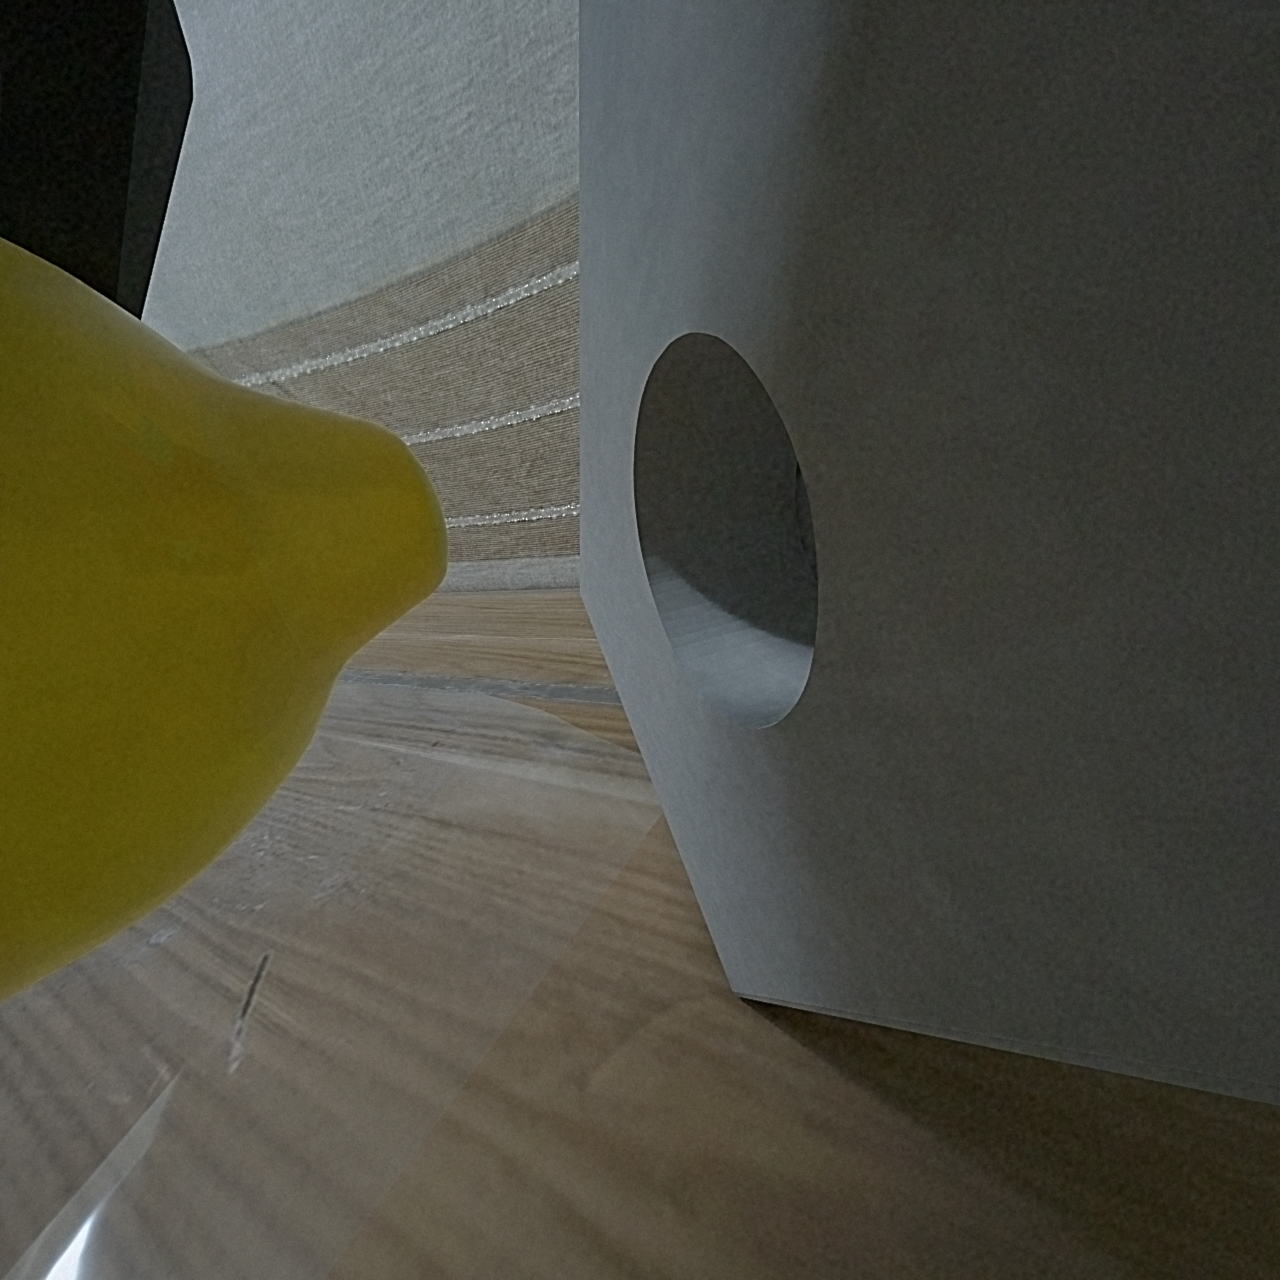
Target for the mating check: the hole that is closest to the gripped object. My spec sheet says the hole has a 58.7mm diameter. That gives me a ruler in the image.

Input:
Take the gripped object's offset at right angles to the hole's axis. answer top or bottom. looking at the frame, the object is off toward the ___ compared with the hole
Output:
top
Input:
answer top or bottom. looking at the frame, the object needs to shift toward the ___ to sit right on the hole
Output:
bottom
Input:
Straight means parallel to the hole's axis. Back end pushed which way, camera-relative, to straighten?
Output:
Away from the camera.
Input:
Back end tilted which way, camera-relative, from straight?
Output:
Toward the camera.
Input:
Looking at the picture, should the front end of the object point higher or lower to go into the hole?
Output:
lower
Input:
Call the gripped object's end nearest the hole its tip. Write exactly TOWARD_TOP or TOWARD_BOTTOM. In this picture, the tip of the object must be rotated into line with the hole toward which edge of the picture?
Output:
TOWARD_BOTTOM
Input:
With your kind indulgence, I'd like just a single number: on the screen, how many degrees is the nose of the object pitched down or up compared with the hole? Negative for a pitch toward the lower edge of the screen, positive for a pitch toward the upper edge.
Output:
+3°
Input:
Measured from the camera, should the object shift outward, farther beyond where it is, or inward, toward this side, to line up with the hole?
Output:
Outward
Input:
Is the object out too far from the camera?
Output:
No
